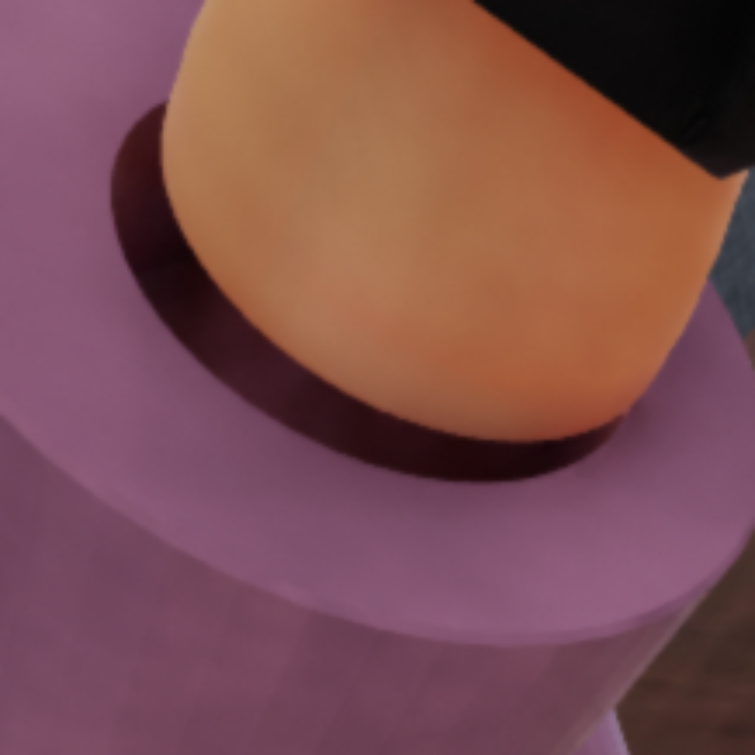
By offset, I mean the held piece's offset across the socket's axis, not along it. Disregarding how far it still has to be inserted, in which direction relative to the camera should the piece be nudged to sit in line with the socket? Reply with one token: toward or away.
toward
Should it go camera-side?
Yes.
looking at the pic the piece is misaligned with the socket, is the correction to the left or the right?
to the left
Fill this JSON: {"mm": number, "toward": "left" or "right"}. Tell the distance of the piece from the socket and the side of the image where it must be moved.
{"mm": 1.2, "toward": "left"}
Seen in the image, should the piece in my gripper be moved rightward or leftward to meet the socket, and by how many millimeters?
Leftward, 1.2 mm
